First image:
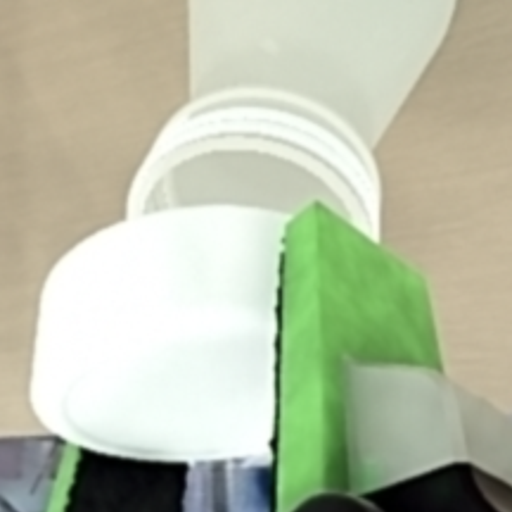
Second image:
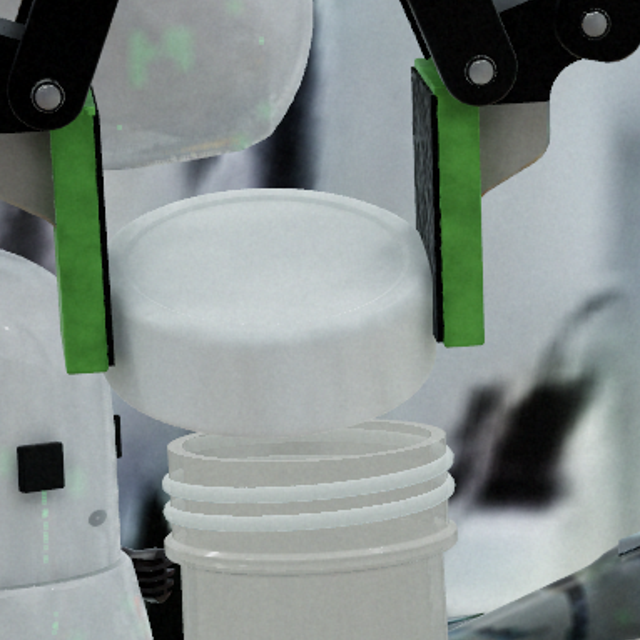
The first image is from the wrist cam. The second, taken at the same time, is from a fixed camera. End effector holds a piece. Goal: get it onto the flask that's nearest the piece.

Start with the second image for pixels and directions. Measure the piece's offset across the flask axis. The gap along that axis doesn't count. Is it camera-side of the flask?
No.
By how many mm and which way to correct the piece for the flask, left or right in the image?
5.2 mm right
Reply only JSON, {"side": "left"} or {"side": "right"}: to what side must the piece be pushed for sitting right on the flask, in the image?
{"side": "right"}
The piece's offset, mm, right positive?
-5.2 mm
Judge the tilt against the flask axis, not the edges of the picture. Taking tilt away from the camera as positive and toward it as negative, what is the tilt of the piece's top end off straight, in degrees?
-21°
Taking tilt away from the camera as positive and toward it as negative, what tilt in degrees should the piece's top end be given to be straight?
+21°
